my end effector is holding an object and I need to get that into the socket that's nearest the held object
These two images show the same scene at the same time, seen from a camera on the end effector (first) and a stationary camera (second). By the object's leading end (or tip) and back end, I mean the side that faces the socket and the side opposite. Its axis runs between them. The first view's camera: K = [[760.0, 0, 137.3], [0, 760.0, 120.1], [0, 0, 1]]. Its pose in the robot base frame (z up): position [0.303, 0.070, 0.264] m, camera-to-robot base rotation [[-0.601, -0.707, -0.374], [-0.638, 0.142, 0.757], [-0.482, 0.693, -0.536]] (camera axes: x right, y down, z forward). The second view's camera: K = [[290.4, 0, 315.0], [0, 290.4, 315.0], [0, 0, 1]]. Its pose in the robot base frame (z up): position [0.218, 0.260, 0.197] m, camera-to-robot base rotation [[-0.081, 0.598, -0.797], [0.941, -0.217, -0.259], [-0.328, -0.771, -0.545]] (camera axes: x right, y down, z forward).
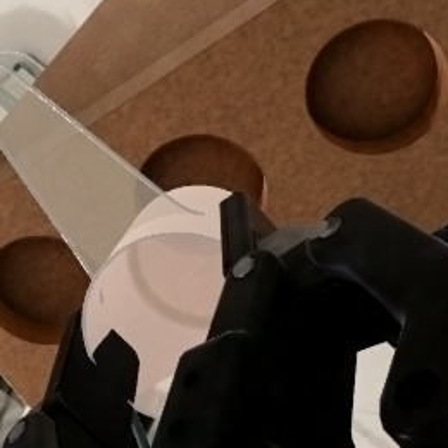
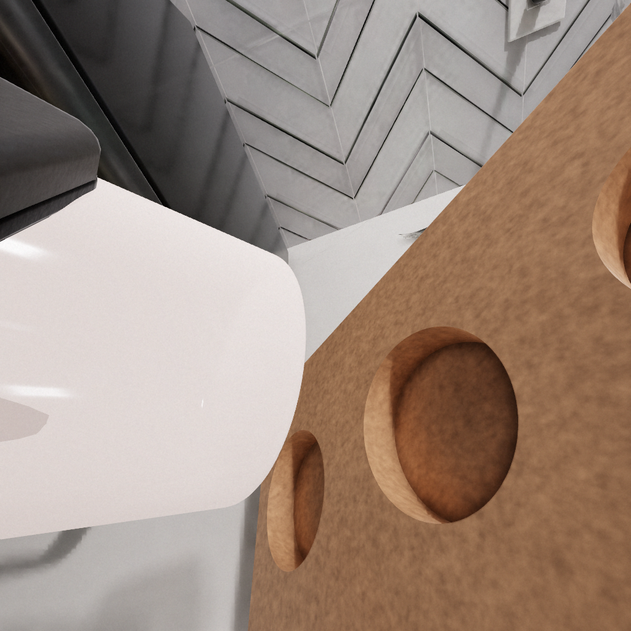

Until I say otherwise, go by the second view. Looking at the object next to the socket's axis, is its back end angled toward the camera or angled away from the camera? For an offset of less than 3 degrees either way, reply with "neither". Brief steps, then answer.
If it were straight, the object would be seen about 76° from end-on
It's seen about 69° from end-on
Its back end leans 76 - 69 = 7° toward the camera, so its leading end points away from the camera
=> Toward

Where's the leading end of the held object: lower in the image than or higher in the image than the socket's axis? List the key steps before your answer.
Leading end at (250, 369), socket at (421, 412)
Gap along the axis ≈ 45.7 mm
Pushed straight in, it lands at (420, 421)
Its miss has a component of 9.0 px down in the image
Scale that way ≈ 4.06 px/mm
Offset = 9.0 / 4.06 = 2.2 mm
=> Lower

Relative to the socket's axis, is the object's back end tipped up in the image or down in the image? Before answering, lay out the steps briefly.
Leading end at (250, 369)
30 mm back along its center line: (49, 337)
If it were straight, that would be at (67, 313)
The difference has a component of 27.3 px down in the image
At about 7.18 px/mm, that's 27.3 / 7.18 = 3.8 mm
Its back end leans asin(3.8 / 30) = 7° that way, so its leading end points up in the image
=> Down

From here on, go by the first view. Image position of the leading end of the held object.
(201, 255)

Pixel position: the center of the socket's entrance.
(200, 196)

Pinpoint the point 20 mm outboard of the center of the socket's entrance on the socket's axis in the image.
(201, 222)

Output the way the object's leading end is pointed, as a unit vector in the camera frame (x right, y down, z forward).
[0.18, -0.19, 0.97]

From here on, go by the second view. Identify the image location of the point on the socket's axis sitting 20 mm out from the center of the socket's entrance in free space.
(358, 391)

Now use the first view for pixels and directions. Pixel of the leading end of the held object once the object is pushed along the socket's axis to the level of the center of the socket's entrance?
(199, 190)
